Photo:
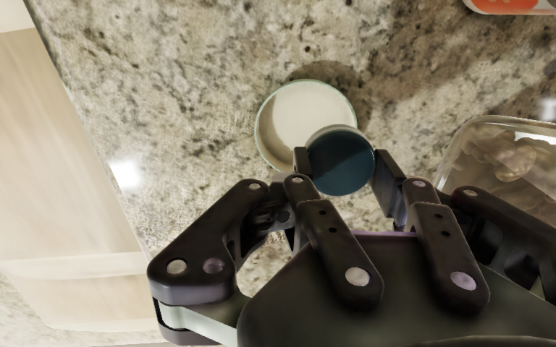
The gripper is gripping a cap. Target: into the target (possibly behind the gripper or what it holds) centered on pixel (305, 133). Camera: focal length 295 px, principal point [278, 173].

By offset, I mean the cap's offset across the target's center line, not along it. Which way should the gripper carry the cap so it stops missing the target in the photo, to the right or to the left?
It should carry it to the left.
